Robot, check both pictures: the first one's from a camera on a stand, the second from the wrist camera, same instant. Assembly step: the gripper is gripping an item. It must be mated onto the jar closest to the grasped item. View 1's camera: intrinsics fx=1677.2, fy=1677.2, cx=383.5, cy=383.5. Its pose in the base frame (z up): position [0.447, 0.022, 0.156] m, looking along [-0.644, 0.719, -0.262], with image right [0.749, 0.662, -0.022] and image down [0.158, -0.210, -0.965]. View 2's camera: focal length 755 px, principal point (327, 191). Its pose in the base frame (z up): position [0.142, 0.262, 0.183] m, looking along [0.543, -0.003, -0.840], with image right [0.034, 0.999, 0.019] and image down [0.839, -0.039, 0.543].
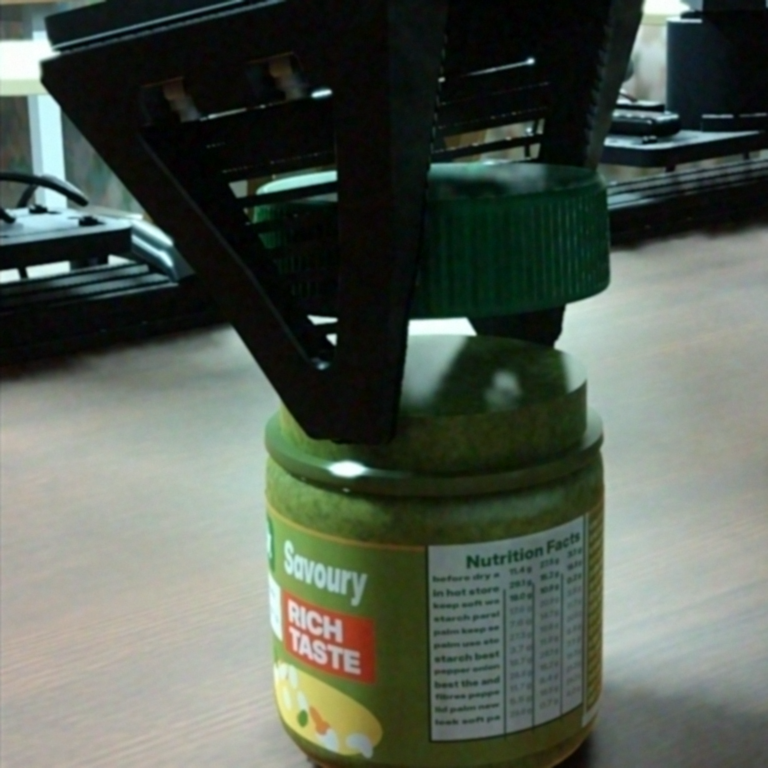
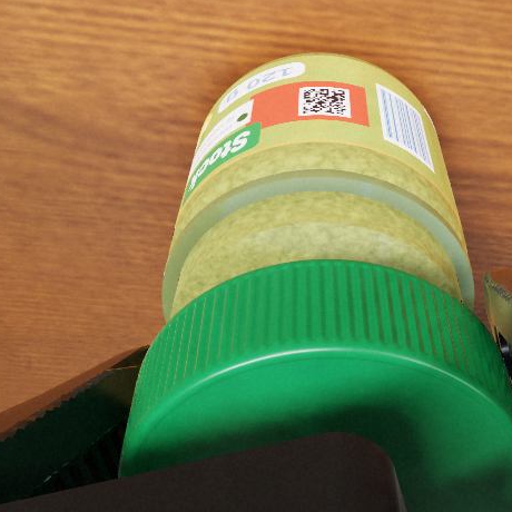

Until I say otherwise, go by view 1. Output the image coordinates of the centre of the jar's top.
(432, 370)
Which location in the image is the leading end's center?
(434, 288)
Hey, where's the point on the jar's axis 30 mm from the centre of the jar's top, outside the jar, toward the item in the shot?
(430, 214)
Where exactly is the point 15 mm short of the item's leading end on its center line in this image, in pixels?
(430, 208)
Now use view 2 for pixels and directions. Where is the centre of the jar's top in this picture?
(318, 345)
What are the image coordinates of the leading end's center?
(323, 408)
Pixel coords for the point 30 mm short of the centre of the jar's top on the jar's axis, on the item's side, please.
(320, 476)
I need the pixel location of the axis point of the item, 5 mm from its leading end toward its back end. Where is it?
(323, 430)
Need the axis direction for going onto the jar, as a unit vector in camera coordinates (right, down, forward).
[-0.02, -0.54, 0.84]
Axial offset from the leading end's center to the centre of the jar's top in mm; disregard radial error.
15.9 mm
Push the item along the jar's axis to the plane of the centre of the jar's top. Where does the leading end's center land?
(321, 345)
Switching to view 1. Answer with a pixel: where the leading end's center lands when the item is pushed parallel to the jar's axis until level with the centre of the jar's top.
(435, 369)
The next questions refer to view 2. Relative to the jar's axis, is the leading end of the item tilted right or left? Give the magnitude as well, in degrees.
1 degree left
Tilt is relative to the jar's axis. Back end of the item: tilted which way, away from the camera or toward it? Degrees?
Toward the camera, 3°
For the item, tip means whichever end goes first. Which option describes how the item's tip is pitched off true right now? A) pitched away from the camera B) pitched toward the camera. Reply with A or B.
A
